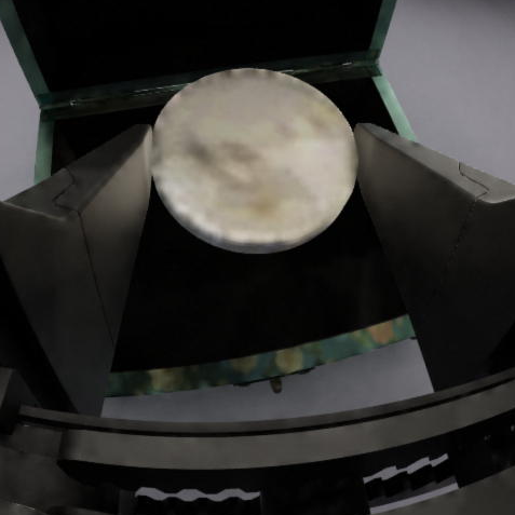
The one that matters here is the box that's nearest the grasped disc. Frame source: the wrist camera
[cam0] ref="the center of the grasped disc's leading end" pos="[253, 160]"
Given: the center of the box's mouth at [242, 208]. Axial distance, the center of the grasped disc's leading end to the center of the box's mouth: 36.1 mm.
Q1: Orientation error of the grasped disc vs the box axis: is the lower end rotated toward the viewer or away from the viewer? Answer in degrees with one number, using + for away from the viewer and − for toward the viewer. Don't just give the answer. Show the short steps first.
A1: If it were straight, the grasped disc would be seen about 30° from end-on
It's seen about 33° from end-on
Its upper end leans 33 - 30 = 3° away from the viewer, so its lower end points toward the viewer
So: -3

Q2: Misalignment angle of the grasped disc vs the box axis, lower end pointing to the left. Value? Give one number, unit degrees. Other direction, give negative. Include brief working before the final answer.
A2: Lower end at [253, 160]
10 mm back along its center line: [256, 139]
If it were straight, that would be at [255, 141]
The difference has a component of 1.2 px to the right
At about 3.81 px/mm, that's 1.2 / 3.81 = 0.3 mm
Its upper end leans asin(0.3 / 10) = 2° that way, so its lower end points to the left
So: 2

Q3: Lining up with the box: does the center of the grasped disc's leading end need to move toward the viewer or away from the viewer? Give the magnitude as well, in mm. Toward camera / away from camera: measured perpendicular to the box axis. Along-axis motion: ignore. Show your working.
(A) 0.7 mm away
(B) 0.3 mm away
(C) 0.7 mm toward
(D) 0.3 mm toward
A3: Lower end at [253, 160], box at [242, 208]
Gap along the axis ≈ 36.1 mm
Pushed straight in, it lands at [247, 210]
Its miss has a component of 1.8 px toward the viewer
Scale that way ≈ 2.54 px/mm
Offset = 1.8 / 2.54 = 0.7 mm
So: A
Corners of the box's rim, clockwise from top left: [55, 120], [371, 76], [461, 294], [53, 374]
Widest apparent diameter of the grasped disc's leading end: 198 px
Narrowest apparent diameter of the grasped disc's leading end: 167 px
